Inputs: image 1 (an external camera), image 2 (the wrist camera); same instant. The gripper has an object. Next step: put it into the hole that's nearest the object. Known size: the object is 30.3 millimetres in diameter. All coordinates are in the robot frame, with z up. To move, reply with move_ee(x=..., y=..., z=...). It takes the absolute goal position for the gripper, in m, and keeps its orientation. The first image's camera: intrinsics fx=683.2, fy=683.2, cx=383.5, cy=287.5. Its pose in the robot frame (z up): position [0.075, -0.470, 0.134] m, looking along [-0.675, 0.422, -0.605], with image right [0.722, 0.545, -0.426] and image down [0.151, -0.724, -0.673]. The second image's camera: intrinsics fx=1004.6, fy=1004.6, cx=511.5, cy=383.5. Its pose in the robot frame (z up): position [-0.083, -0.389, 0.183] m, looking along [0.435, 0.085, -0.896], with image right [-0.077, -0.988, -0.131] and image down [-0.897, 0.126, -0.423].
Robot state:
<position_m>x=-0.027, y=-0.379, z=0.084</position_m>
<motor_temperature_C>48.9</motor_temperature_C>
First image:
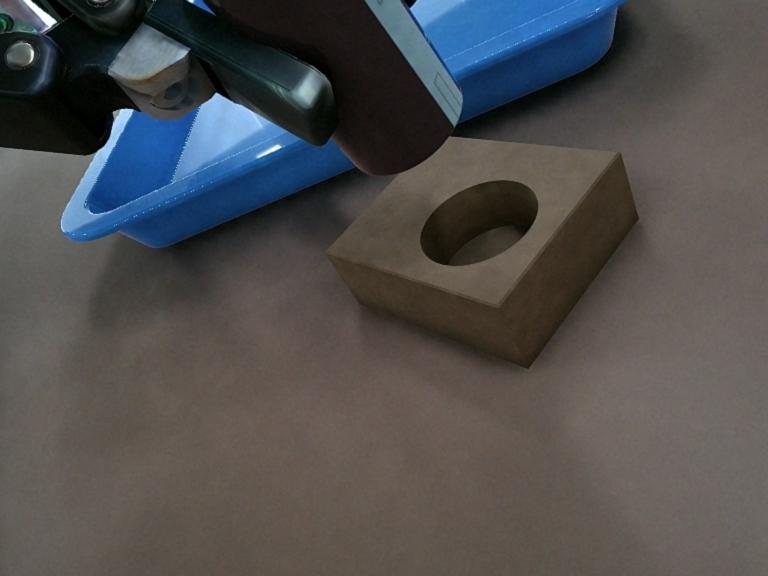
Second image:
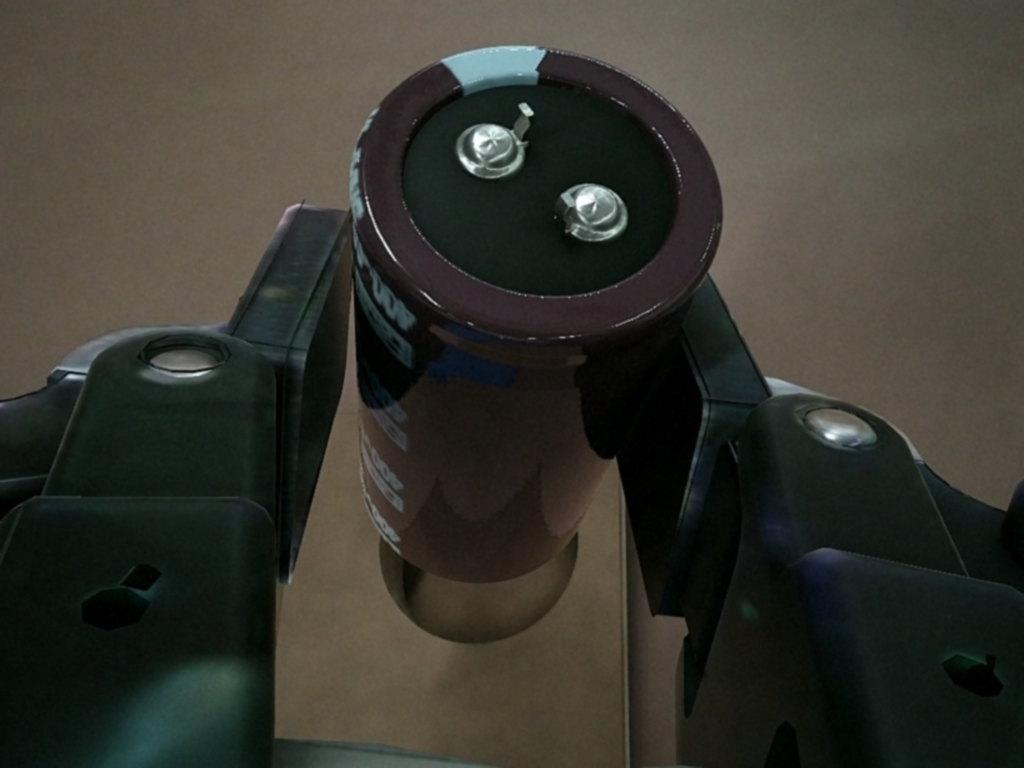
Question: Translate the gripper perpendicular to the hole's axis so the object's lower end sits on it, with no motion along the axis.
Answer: move_ee(x=-0.025, y=-0.373, z=0.084)
